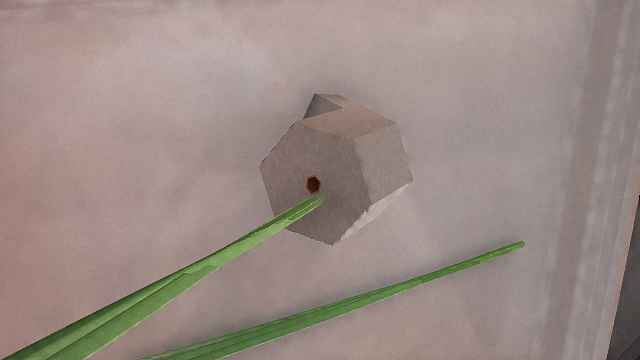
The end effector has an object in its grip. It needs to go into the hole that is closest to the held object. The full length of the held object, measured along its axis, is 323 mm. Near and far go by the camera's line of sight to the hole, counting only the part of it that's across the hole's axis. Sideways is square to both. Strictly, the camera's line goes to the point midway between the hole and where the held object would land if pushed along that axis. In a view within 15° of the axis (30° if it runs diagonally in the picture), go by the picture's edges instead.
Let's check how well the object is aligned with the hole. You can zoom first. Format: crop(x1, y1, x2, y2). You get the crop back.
crop(260, 150, 360, 250)
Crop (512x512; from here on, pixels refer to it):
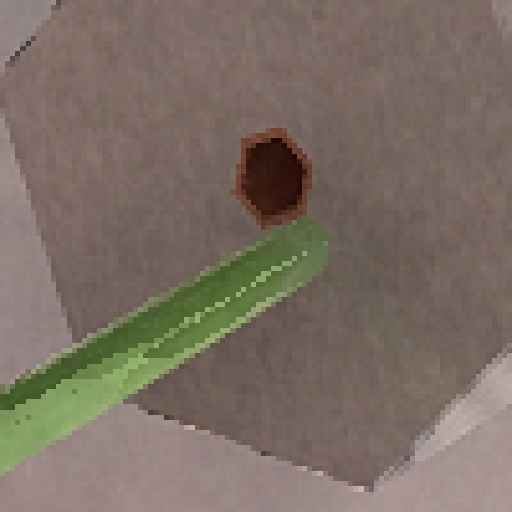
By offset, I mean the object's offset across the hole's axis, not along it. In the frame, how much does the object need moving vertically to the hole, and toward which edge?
4.4 mm, toward the top edge
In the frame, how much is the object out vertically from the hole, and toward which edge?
4.4 mm, toward the bottom edge
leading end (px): [308, 245]
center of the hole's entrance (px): [273, 178]
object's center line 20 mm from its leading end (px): [176, 321]
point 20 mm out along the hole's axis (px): [105, 255]
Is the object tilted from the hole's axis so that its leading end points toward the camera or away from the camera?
away
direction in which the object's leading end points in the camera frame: [0.35, -0.18, 0.92]
